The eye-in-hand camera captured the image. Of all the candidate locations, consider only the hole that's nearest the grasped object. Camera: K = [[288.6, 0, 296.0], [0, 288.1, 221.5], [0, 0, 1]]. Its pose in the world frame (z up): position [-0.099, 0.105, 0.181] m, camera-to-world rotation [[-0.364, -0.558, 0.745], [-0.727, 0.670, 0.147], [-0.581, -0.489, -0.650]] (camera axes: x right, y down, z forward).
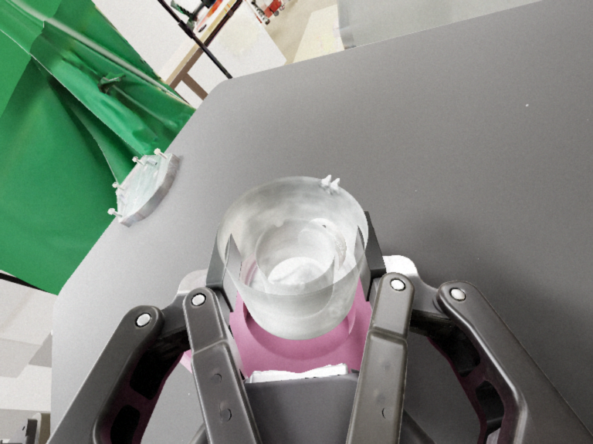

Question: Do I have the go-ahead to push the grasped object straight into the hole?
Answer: Not yet. Tilt the grasped object's rear end 6.4 deg to the right and 7.3 deg further from the camera, pivoting on its leading end. Shift the grasped object 1.1 mm to the right and 6.1 mm nearer to the camera. Then slide it straight in.
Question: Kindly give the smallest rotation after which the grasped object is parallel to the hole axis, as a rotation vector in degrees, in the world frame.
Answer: [9, 2, 3]
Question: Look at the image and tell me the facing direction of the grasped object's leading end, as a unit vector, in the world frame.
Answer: [0.19, 0.49, -0.85]
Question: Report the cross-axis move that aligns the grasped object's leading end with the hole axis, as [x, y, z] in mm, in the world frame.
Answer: [-5.9, 1.8, 0.5]
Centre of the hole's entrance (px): [299, 302]
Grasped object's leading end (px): [299, 284]
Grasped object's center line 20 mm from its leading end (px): [296, 265]
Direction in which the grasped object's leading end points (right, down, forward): [0.07, 0.64, 0.76]
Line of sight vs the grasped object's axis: 27.8 deg
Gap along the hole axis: 6.7 mm
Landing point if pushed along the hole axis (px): [298, 292]
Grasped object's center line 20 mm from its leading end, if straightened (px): [302, 261]
